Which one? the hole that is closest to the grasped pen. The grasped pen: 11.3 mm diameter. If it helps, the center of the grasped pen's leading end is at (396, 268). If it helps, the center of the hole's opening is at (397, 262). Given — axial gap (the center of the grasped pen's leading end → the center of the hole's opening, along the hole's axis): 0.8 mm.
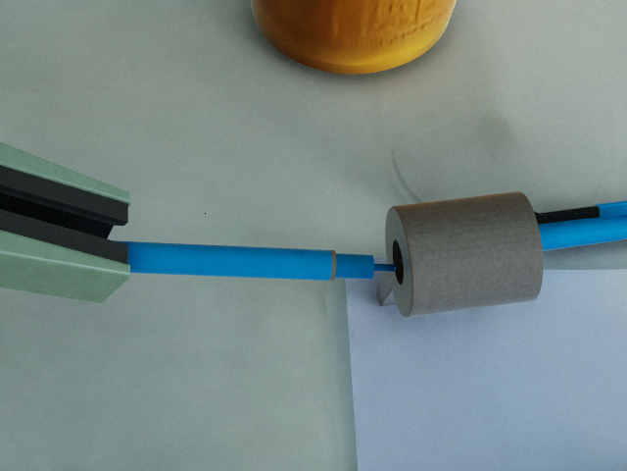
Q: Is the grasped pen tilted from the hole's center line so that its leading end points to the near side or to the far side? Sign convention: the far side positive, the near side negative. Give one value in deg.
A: 1

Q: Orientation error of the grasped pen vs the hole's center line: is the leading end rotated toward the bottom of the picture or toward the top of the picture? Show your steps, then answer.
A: Leading end at (396, 268)
50 mm back along its center line: (259, 262)
If it were straight, that would be at (260, 285)
The difference has a component of 22.8 px toward the top of the picture
At about 2.8 px/mm, that's 22.8 / 2.8 = 8.1 mm
Its rear end leans asin(8.1 / 50) = 9° that way, so its leading end points toward the bottom of the picture
Final answer: Down

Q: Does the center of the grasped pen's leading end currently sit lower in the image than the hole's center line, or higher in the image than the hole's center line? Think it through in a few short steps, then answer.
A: Leading end at (396, 268), hole at (397, 262)
Gap along the axis ≈ 0.8 mm
Pushed straight in, it lands at (398, 267)
Its miss has a component of 5.7 px toward the bottom of the picture
Scale that way ≈ 2.75 px/mm
Offset = 5.7 / 2.75 = 2.1 mm
Final answer: Lower

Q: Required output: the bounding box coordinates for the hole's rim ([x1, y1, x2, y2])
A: [392, 239, 403, 284]

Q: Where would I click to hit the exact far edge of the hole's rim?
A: (393, 262)

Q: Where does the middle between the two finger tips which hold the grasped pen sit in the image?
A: (107, 245)

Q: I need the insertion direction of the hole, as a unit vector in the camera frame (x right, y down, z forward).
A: [0.98, -0.12, 0.14]

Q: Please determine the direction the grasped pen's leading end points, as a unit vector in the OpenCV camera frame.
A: [0.99, 0.04, 0.16]

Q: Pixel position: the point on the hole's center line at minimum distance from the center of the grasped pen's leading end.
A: (395, 262)

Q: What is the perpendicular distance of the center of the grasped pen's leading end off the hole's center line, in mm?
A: 2.1 mm
